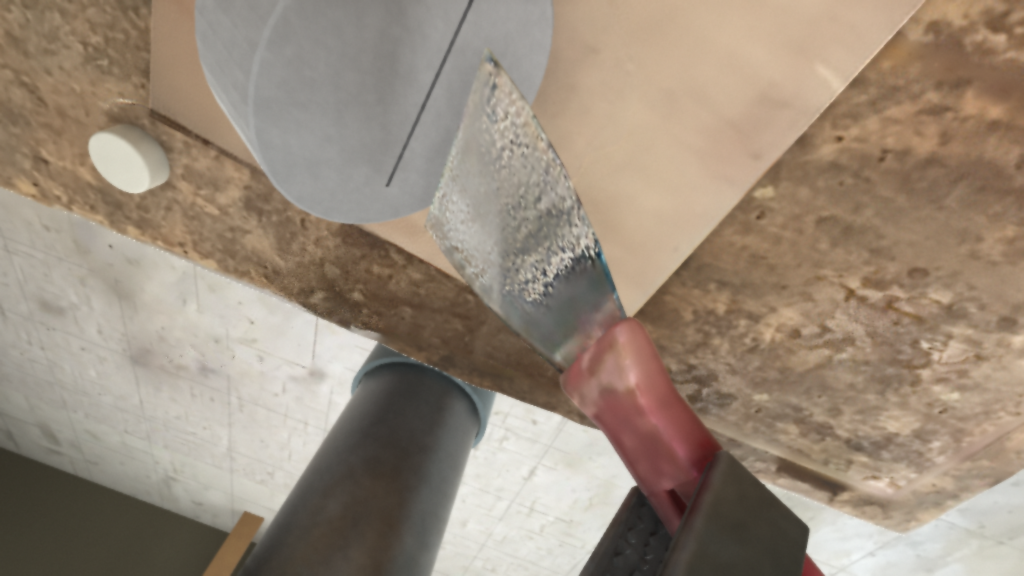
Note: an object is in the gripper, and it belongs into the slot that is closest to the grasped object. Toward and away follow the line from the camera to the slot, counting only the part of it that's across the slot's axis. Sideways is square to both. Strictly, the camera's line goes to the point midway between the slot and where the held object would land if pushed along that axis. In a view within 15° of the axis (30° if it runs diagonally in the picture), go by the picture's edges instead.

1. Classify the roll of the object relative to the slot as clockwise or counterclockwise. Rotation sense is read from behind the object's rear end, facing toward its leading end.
Counterclockwise
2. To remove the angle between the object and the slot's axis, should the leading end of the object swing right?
No
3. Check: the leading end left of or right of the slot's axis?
Left
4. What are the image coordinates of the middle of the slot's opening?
(425, 101)
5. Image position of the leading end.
(450, 153)
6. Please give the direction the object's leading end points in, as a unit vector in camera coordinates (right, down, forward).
[-0.54, -0.78, 0.32]
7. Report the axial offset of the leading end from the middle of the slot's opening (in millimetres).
25.0 mm
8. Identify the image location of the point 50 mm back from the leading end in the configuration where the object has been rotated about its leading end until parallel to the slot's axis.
(535, 249)
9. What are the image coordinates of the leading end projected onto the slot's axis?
(463, 143)
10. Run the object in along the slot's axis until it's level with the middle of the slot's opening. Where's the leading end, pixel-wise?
(413, 111)
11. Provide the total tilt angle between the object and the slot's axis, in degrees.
5 degrees
